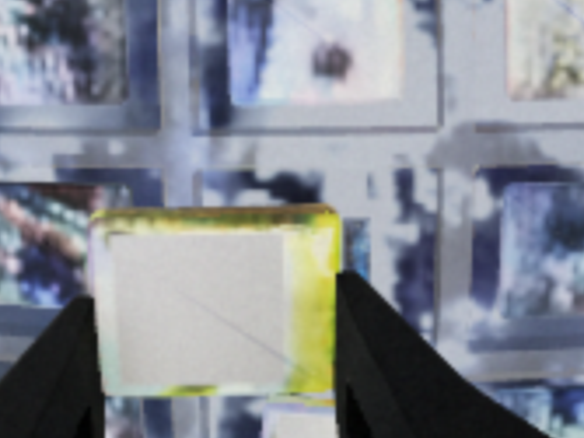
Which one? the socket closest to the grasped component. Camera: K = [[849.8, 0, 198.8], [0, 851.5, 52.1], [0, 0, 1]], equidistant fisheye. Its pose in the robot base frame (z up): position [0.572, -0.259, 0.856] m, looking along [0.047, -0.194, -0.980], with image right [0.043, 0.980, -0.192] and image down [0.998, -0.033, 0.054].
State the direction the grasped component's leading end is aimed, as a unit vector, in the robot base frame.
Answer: [-0.10, -0.17, -0.98]
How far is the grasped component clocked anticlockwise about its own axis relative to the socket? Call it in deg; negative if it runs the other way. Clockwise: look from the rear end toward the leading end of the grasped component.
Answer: -1
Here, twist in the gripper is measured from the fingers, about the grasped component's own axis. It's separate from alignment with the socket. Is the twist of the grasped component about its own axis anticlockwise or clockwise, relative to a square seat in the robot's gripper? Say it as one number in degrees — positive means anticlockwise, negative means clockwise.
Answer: -1
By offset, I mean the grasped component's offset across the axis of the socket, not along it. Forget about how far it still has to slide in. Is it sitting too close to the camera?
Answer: Yes
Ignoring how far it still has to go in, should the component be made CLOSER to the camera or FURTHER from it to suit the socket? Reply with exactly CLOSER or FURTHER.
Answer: FURTHER
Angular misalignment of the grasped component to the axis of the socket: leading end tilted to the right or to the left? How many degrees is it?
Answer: Left, 11 degrees
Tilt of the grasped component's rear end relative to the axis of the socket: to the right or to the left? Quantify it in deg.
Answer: Right, 11 degrees
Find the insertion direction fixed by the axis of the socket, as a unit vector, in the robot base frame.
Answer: [0.00, 0.00, -1.00]
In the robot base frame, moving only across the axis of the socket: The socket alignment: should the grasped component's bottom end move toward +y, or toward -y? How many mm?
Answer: +y, 11 mm
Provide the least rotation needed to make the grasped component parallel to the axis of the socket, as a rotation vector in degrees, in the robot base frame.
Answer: [10, -6, 0]
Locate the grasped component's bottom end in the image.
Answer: [215, 296]
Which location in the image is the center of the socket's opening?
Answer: [317, 264]
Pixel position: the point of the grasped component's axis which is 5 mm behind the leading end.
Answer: [215, 312]
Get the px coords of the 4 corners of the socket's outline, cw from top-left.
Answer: [191, 168], [443, 166], [437, 353], [197, 350]
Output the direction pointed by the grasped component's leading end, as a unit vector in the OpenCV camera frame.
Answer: [0.02, -0.14, 0.99]
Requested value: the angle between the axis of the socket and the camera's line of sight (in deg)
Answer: 18 degrees
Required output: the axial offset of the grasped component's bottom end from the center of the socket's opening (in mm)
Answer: 46 mm
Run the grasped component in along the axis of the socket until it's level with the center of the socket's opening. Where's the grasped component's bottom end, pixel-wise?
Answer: [258, 215]
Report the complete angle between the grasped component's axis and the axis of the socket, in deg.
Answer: 11 degrees
